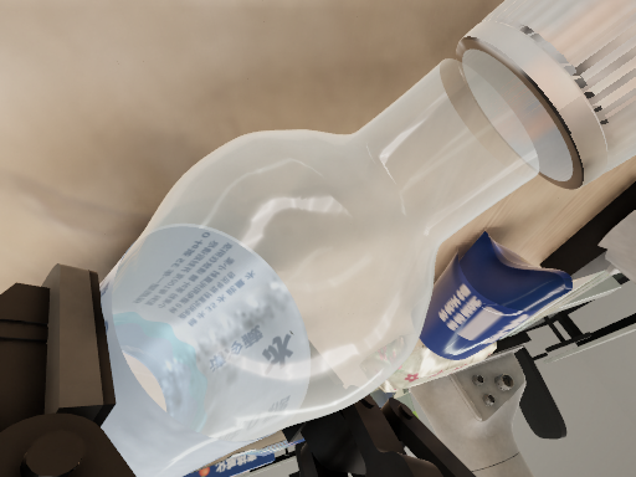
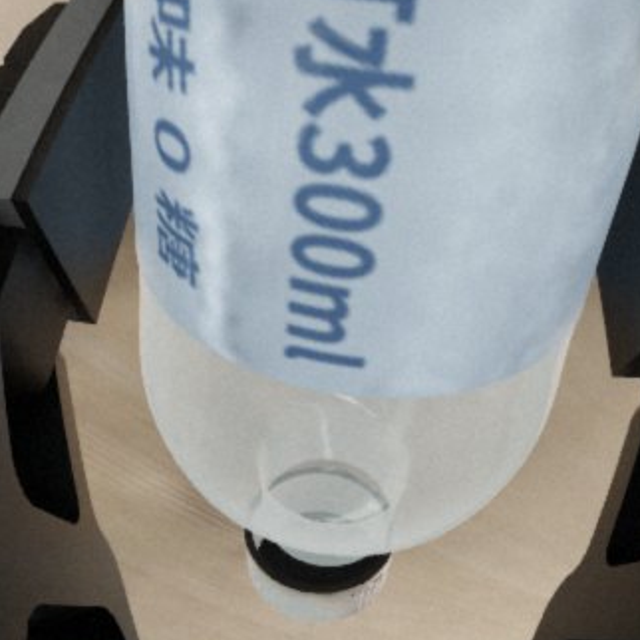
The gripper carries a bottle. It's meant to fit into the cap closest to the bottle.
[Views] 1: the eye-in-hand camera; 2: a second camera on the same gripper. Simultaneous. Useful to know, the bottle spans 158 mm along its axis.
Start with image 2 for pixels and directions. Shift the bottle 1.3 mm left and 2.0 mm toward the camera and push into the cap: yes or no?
No. Tilt the bottle's back end 2 degrees left and 3 degrees away from the camera, pivoting on its leading end. Then make that move, and guide it straight in.
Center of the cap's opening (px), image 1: x=512, y=117
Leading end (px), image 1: x=485, y=120
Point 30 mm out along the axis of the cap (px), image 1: x=372, y=220
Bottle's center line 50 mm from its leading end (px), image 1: x=286, y=274
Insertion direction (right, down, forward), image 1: [0.73, -0.56, -0.39]
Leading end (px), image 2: x=326, y=510
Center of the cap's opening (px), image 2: x=319, y=526
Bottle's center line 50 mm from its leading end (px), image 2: x=351, y=333
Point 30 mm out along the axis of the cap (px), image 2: x=323, y=434
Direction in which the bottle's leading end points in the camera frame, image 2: [-0.09, 0.81, 0.58]
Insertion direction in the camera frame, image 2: [-0.06, 0.84, 0.54]
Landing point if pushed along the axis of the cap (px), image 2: x=326, y=518
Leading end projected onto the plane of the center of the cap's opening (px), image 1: x=503, y=107
